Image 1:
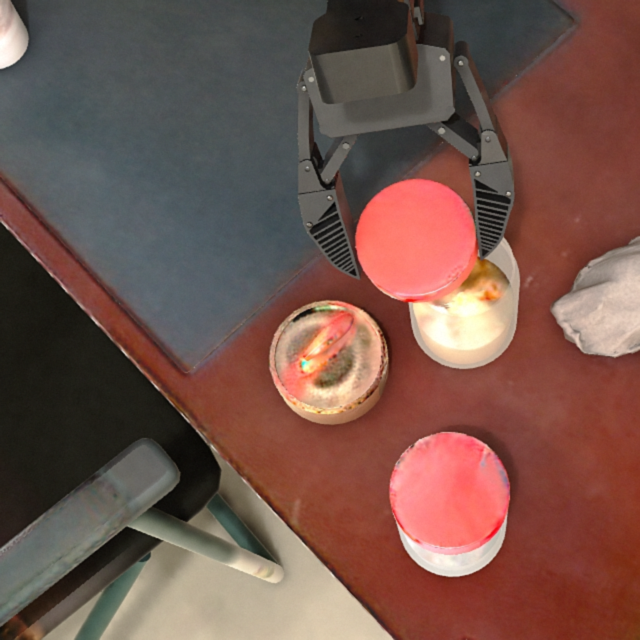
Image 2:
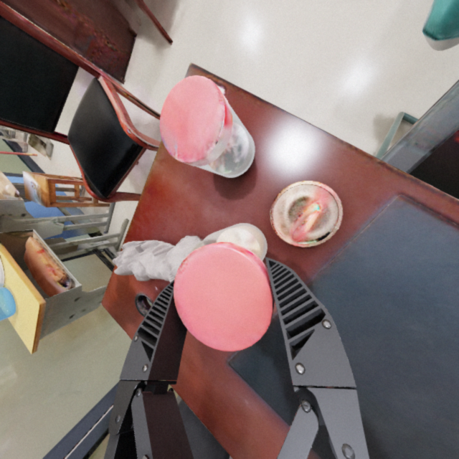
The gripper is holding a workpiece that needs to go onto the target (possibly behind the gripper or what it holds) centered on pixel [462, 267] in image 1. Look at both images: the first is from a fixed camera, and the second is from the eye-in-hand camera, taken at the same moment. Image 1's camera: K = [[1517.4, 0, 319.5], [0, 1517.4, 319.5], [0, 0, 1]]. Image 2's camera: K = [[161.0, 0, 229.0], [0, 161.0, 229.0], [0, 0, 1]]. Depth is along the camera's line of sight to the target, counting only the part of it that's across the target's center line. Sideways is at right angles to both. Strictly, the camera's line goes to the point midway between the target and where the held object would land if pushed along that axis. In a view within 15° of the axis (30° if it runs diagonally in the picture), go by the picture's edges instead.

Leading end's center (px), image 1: (418, 243)
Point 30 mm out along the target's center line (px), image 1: (461, 249)
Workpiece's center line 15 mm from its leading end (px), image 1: (415, 237)
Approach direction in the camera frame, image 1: [0.10, 0.31, 0.94]
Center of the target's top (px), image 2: (214, 270)
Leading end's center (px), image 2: (225, 289)
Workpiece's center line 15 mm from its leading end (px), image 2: (218, 297)
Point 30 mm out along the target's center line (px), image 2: (198, 284)
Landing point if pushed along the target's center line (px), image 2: (239, 272)
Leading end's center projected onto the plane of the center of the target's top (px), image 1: (420, 262)
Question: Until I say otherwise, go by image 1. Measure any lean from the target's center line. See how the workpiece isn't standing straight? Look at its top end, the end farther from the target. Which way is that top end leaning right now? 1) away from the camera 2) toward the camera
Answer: 2
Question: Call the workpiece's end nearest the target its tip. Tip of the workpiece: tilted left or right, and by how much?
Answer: Right by 6°
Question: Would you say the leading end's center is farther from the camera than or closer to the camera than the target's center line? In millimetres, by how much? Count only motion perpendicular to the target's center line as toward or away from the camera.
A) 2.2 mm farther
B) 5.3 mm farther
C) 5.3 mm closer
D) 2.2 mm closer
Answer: B
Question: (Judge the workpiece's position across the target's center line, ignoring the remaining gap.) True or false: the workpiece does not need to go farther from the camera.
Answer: True
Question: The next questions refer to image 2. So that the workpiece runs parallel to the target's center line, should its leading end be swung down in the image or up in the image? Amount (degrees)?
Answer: Up, 3°
